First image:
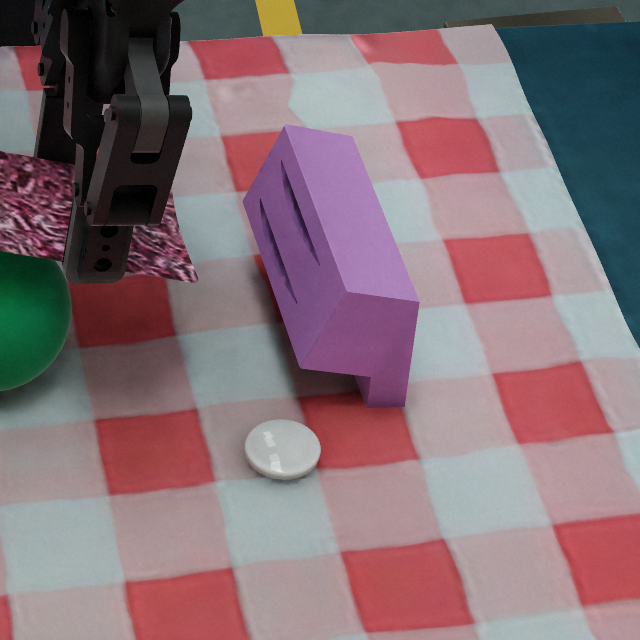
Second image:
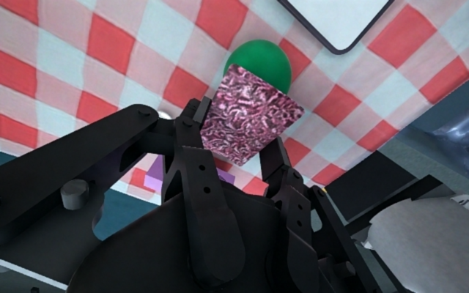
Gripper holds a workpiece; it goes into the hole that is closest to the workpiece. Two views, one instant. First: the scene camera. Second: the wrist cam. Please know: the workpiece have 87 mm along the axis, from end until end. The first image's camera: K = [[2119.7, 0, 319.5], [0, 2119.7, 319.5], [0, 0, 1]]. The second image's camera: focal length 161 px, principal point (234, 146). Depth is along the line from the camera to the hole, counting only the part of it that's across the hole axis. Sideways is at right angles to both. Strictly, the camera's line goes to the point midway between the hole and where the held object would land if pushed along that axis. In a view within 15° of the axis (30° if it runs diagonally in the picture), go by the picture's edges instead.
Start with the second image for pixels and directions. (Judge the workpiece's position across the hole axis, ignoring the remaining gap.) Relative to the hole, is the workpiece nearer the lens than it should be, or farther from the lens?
Nearer
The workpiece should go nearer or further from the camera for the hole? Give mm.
Further, 3.8 mm.
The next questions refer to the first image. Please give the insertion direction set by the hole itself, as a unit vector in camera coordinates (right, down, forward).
[0.87, 0.12, 0.48]
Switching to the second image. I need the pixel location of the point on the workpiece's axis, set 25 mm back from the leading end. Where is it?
(227, 140)
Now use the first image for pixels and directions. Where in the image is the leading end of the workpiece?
(183, 234)
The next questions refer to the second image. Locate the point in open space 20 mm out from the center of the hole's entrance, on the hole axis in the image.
(210, 161)
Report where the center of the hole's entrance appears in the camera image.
(204, 169)
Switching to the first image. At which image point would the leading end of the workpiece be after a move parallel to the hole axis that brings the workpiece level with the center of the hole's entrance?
(279, 249)
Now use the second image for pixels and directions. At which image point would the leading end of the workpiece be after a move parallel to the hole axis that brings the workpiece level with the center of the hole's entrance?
(203, 171)
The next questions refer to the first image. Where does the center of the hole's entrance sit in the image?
(275, 254)
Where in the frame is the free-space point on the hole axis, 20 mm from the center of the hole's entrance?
(230, 248)
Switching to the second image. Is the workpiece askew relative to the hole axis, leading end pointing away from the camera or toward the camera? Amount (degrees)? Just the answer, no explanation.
0 deg
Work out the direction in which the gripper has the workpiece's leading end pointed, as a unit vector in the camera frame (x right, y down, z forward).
[-0.47, 0.51, 0.72]
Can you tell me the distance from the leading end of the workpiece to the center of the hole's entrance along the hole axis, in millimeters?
41.8 mm
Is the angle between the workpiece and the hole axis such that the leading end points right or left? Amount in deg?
Left, 1 deg
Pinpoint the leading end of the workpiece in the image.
(216, 154)
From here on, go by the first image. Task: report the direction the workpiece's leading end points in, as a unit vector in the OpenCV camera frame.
[0.87, 0.14, 0.47]
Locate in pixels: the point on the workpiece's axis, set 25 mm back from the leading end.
(124, 224)
